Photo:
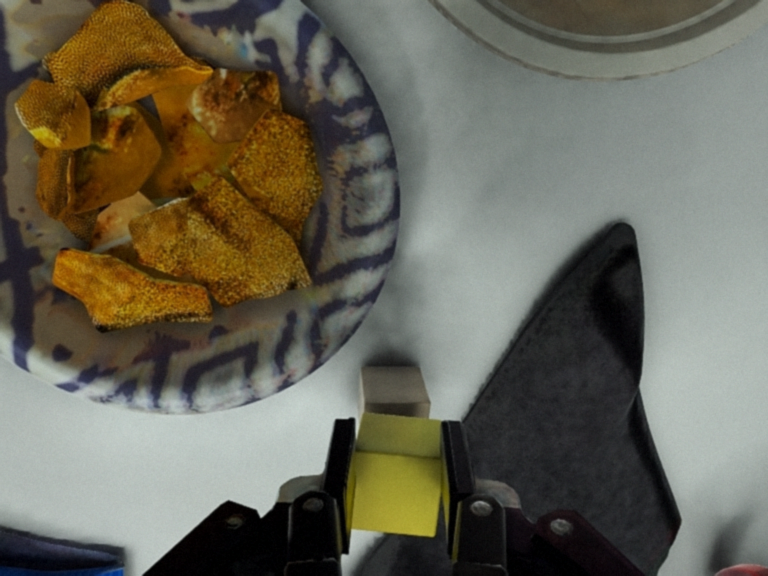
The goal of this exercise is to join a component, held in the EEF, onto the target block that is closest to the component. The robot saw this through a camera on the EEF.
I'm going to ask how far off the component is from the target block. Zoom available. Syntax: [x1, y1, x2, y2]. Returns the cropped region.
[260, 330, 480, 550]
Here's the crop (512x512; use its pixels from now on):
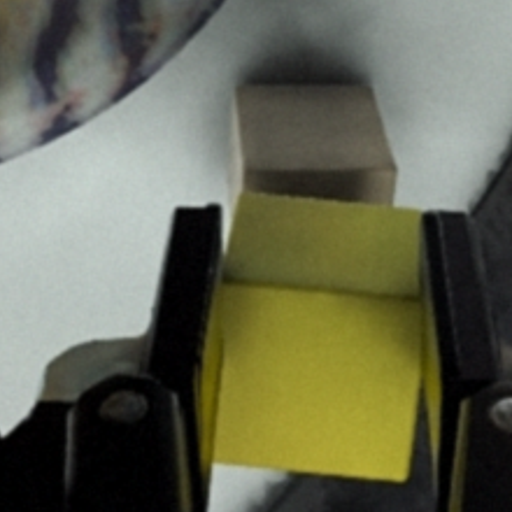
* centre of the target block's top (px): (316, 222)
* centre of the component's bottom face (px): (321, 282)
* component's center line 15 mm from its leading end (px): (321, 332)
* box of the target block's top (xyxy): [234, 168, 399, 276]
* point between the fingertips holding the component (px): (321, 262)
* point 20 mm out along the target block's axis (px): (335, 296)
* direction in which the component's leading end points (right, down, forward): [0.02, -0.23, 0.97]
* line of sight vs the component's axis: 29°
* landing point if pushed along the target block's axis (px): (305, 215)
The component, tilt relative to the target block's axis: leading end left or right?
right
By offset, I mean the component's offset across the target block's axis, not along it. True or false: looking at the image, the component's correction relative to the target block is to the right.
True
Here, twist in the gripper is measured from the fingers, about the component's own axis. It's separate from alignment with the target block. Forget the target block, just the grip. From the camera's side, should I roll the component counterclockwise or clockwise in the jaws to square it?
counterclockwise
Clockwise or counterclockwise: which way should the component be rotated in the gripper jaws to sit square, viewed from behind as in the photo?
Counterclockwise
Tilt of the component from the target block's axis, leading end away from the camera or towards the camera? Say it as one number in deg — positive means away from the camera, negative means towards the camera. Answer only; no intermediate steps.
11
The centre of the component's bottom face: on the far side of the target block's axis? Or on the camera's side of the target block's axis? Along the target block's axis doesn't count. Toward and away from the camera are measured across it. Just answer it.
camera's side
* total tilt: 13°
